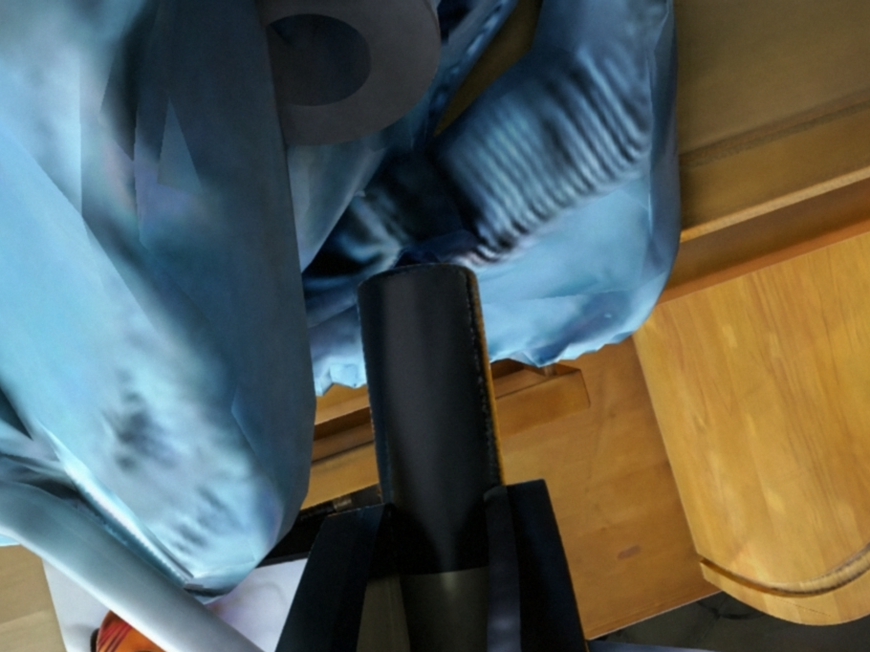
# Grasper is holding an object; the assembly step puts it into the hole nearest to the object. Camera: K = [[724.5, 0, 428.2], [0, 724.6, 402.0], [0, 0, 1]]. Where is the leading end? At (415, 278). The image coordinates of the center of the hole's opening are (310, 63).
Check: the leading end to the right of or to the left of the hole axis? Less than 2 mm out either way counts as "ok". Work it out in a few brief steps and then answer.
Leading end at (415, 278), hole at (310, 63)
Gap along the axis ≈ 33.0 mm
Pushed straight in, it lands at (385, 42)
Its miss has a component of 76.5 px to the right
Scale that way ≈ 7.87 px/mm
Offset = 76.5 / 7.87 = 9.7 mm
=> Right
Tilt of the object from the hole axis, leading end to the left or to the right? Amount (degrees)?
1 deg left
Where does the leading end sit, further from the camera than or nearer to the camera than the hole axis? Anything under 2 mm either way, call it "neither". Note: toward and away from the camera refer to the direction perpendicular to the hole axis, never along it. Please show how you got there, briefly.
Leading end at (415, 278), hole at (310, 63)
Gap along the axis ≈ 33.0 mm
Pushed straight in, it lands at (385, 42)
Its miss has a component of 15.3 px nearer to the camera
Scale that way ≈ 5.93 px/mm
Offset = 15.3 / 5.93 = 2.6 mm
=> Nearer
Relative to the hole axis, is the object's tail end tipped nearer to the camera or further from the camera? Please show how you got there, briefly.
If it were straight, the object would be seen about 64° from end-on
It's seen about 76° from end-on
Its tail end leans 76 - 64 = 12° further from the camera, so its leading end points nearer to the camera
=> Further
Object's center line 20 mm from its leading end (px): (438, 454)
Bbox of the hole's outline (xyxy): [247, 13, 372, 106]
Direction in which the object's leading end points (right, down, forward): [-0.13, -0.99, 0.08]
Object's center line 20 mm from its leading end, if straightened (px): (437, 450)
